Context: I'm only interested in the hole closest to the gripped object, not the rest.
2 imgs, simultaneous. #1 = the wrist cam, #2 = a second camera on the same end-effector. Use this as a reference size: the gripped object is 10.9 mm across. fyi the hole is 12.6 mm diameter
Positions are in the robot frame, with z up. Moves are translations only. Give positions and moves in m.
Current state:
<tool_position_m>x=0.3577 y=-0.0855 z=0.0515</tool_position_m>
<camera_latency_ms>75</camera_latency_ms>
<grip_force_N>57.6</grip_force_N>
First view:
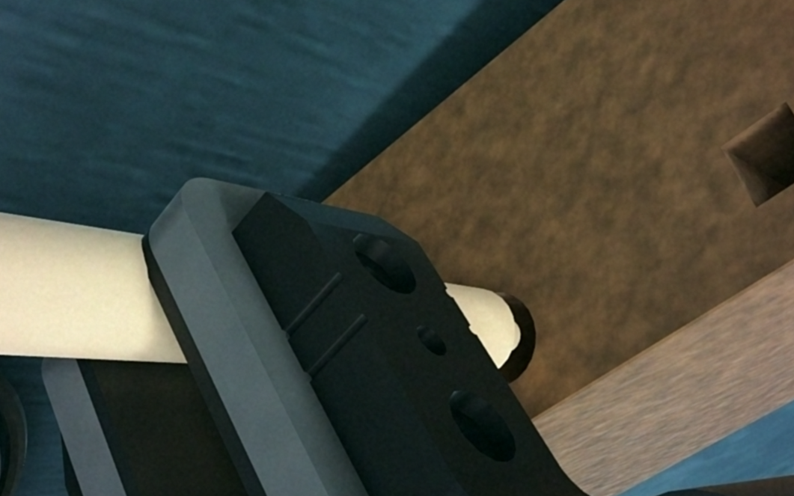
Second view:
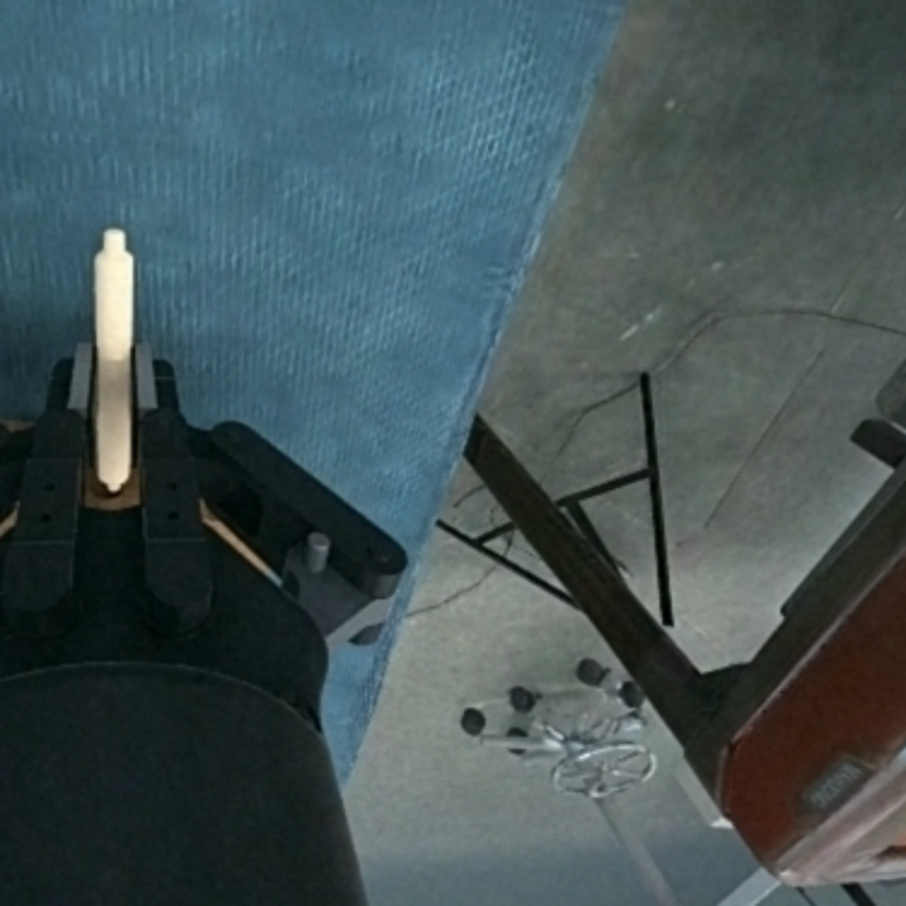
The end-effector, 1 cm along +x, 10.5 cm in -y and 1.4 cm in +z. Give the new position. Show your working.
Now at x=0.3577 y=-0.0855 z=0.0515
Move by x=0.0100 y=-0.1050 z=0.0140
x: 0.3577 + 0.0100 = 0.3677
y: -0.0855 - 0.1050 = -0.1905
z: 0.0515 + 0.0140 = 0.0655
Answer: x=0.3677 y=-0.1905 z=0.0655
